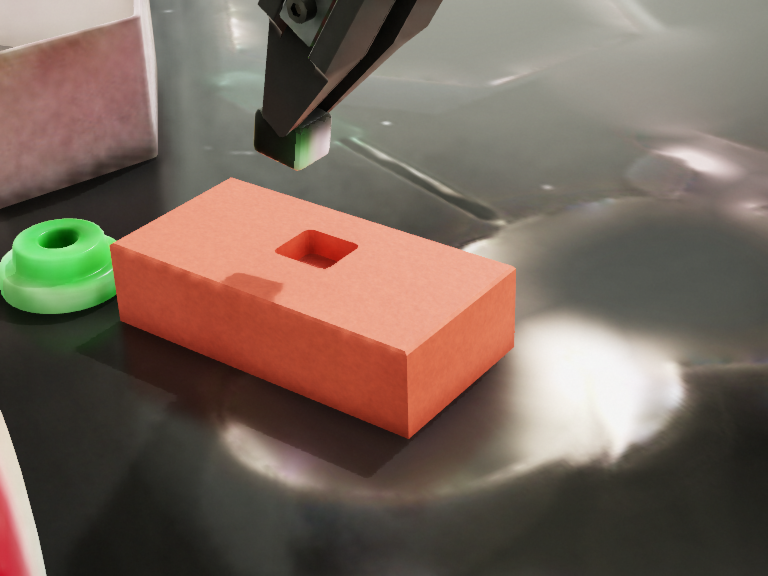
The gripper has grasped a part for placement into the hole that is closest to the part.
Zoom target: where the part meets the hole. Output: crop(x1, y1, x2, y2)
crop(130, 40, 390, 300)
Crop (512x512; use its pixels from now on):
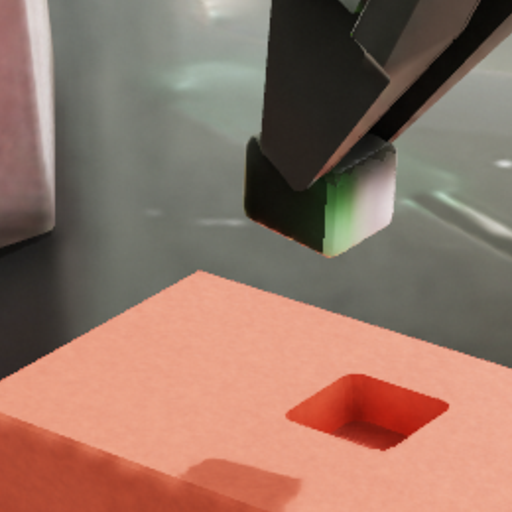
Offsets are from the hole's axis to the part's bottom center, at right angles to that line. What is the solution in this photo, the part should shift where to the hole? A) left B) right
B
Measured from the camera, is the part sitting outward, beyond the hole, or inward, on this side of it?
Inward
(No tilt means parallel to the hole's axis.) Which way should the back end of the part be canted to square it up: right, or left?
It should be canted left.
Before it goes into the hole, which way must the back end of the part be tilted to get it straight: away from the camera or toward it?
The back end must be tilted 7.2° away from the camera.
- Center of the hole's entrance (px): (367, 410)
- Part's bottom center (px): (317, 222)
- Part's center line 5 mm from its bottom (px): (319, 185)
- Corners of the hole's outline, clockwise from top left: (278, 416), (351, 370), (456, 404), (384, 453)
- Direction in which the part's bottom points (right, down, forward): [-0.09, 0.79, 0.60]
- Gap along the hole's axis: 26 mm
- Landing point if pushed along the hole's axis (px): (330, 418)
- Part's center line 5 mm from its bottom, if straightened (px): (314, 182)
